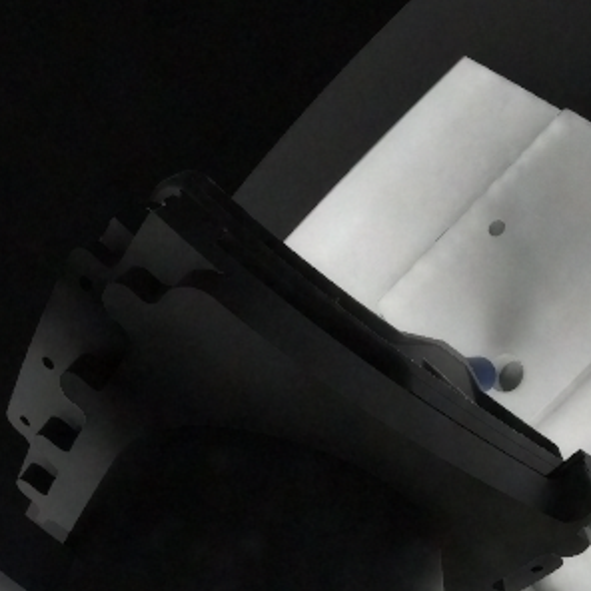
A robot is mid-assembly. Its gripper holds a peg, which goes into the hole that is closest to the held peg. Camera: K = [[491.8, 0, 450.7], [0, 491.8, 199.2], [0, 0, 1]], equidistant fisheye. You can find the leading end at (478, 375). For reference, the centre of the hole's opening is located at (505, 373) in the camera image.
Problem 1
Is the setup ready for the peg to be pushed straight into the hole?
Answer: Not yet. Swing the peg's tail end 12° up in the image and 7° away from the camera, pivoting on its leading end. Shift the peg 0.0051 m up in the image and 0.0019 m toward the camera. Then guide it straight in.
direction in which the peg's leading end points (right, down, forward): [0.44, 0.26, 0.86]
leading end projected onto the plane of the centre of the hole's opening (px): (497, 382)
